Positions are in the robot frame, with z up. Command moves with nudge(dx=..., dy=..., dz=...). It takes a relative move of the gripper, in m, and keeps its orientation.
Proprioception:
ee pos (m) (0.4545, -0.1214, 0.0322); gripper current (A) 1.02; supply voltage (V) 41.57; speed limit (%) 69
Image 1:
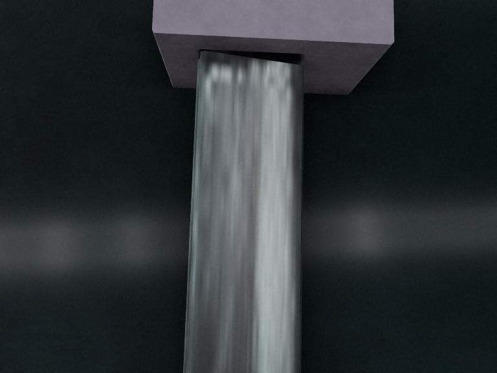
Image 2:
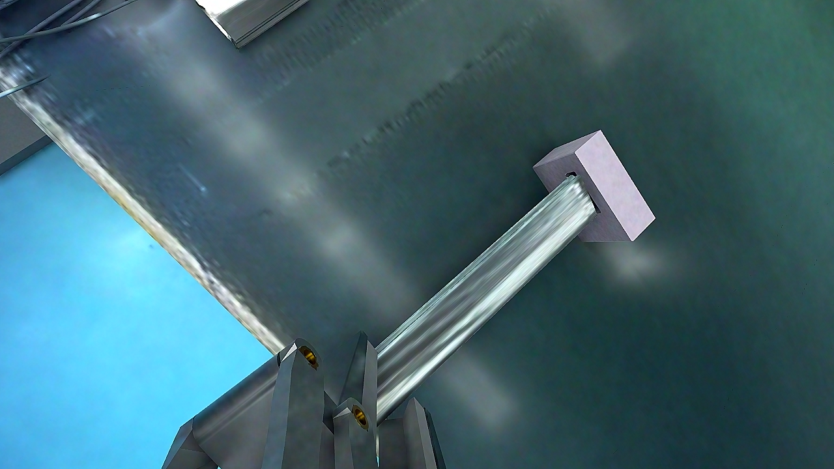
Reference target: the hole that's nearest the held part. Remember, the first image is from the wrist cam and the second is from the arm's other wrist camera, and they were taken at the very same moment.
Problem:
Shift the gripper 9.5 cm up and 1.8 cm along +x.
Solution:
nudge(dx=0.0180, dy=0.0000, dz=0.0950)
